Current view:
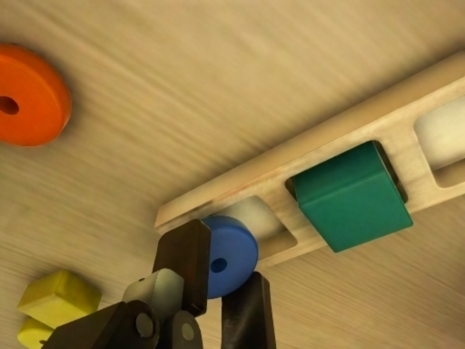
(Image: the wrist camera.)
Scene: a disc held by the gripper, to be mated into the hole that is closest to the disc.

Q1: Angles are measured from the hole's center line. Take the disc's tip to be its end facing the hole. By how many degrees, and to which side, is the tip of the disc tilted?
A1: 21° to the left

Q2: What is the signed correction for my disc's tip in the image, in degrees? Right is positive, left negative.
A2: 21°

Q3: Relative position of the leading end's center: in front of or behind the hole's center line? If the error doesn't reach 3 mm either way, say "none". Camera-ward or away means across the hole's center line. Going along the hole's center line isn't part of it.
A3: none

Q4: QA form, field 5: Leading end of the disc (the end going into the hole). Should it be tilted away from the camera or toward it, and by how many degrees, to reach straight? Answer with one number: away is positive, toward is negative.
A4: -16°

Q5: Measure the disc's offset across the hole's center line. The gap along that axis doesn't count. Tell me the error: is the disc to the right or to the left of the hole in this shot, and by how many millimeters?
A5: To the left, 14.0 millimeters

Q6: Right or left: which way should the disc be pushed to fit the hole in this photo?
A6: It should be pushed to the right.
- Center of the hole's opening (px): (242, 236)
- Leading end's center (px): (211, 251)
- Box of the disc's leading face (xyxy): [168, 214, 250, 285]
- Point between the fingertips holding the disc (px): (218, 253)
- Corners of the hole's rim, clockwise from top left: (182, 228), (256, 193), (301, 244), (232, 271)
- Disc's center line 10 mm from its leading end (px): (218, 265)
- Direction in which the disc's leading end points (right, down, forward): [-0.35, -0.41, 0.84]
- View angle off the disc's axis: 41 degrees
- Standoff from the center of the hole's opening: 8.9 mm
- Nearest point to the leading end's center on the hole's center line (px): (242, 252)
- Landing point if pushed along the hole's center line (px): (212, 235)
